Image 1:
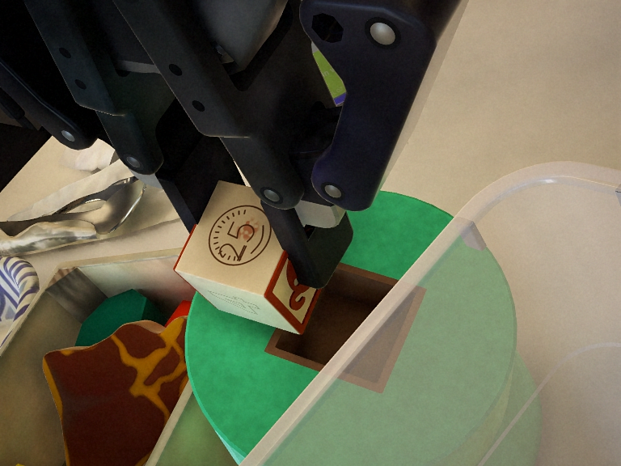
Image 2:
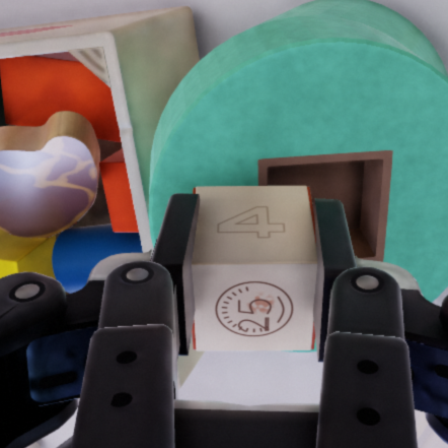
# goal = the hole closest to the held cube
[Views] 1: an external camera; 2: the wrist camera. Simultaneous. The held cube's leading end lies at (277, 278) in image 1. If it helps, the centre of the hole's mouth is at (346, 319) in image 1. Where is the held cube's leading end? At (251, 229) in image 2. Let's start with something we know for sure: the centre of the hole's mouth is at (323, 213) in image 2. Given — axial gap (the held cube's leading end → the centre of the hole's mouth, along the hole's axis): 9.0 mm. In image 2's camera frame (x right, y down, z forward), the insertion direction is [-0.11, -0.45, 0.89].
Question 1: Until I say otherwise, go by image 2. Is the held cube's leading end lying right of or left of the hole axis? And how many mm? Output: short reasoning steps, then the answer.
Leading end at (251, 229), hole at (323, 213)
Gap along the axis ≈ 9.0 mm
Pushed straight in, it lands at (247, 214)
Its miss has a component of 72.0 px left
Scale that way ≈ 3.59 px/mm
Offset = 72.0 / 3.59 = 20.1 mm
So: left, 20.1 mm
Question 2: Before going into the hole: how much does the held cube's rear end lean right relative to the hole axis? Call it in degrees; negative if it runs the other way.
-9
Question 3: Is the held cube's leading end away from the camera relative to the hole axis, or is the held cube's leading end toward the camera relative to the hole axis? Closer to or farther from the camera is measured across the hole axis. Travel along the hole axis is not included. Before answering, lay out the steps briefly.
Image 2: leading end at (251, 229), hole at (323, 213)
Image 1: leading end at (277, 278), hole at (346, 319)
Let g be the gap along the axis, d the offset away from image 2's camera, and s the offset to the right in image 2
s ≈ -20.0 mm
In image 2 it looks -4.5 mm out along the axis: 0.49 g + 0.86 d + 0.09 s = -4.5
In image 1 it looks 16.2 mm out along the axis: 0.48 g - 0.84 d - 0.25 s = 16.2
Solving: g = 8.9 mm, d = -8.2 mm
So: toward
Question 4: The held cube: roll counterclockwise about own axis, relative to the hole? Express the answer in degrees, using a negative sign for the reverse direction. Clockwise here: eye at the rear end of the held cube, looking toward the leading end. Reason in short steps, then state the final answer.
Across its leading end, its midline runs from (195, 229) to (306, 229)
Matched to the hole, that would run from (195, 230) to (306, 228)
So it's rolled about 0°
So: 0
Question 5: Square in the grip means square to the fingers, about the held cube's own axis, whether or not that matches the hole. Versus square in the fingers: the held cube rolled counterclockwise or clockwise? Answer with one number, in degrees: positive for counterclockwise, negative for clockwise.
+1
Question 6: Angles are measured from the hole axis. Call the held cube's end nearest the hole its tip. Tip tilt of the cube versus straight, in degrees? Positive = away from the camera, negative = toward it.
-8°
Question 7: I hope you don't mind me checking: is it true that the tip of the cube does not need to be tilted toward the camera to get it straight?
Yes
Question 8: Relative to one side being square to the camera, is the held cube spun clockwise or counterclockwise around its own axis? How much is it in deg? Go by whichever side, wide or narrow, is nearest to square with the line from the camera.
0 deg
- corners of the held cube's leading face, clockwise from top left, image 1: (254, 225), (339, 247), (302, 336), (216, 309)
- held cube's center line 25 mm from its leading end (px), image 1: (244, 241)
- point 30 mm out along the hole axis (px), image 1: (333, 265)
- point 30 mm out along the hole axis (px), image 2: (350, 269)
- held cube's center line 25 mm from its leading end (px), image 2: (251, 295)
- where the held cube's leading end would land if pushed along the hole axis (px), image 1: (283, 293)
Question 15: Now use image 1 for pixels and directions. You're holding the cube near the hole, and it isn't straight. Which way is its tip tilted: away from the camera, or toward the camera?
away
